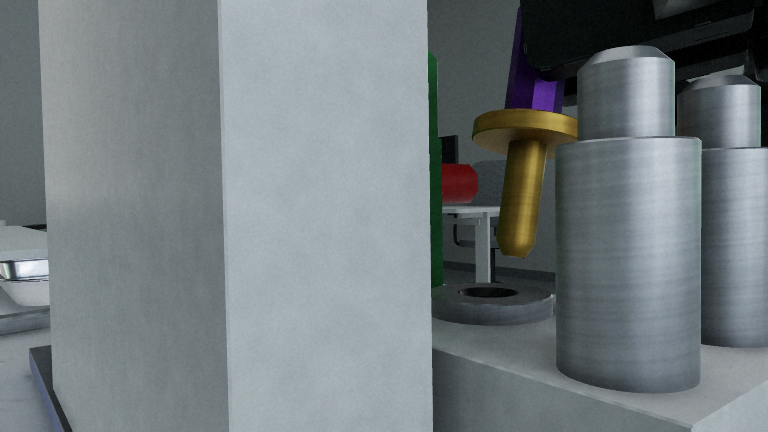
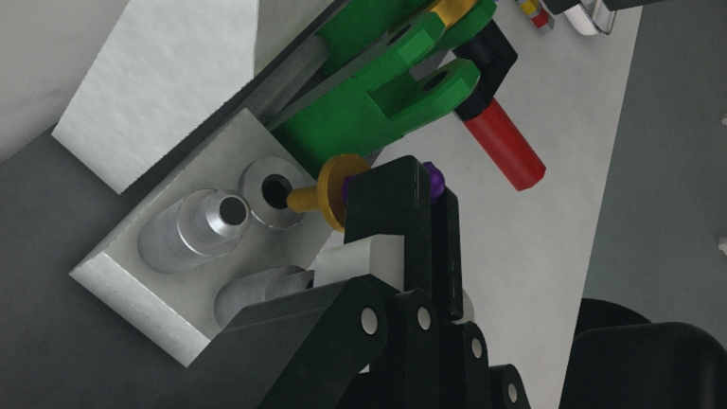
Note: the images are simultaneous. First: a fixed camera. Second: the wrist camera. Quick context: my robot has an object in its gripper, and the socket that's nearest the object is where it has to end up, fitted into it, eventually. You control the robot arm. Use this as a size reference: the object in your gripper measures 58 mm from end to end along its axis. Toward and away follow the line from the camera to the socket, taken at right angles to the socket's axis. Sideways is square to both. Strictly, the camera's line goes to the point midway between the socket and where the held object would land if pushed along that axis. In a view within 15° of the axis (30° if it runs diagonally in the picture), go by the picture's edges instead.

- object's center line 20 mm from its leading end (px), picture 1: (525, 163)
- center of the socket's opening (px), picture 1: (487, 292)
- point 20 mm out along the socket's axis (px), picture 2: (310, 175)
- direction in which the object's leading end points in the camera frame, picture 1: [-0.15, 0.98, -0.10]
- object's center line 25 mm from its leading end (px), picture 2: (347, 193)
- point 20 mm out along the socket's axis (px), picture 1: (486, 196)
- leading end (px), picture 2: (291, 201)
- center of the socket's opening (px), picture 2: (277, 191)
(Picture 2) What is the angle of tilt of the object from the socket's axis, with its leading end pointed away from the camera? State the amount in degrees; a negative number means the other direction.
-5
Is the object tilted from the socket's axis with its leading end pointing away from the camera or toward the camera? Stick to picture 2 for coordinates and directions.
toward
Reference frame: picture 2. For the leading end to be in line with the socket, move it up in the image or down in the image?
up
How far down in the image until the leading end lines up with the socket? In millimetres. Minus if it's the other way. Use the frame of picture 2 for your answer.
-5.0
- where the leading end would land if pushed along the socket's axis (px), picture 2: (280, 206)
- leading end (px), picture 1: (513, 256)
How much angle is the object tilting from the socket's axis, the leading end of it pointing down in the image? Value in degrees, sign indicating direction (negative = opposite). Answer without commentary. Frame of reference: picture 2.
-12
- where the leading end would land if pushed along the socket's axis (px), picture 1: (513, 292)
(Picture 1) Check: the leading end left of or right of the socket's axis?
right
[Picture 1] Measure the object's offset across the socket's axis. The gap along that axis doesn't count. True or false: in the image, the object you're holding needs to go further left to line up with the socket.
True
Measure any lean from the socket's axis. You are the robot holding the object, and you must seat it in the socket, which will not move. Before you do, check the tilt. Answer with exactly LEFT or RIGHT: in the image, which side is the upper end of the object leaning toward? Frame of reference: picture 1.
RIGHT
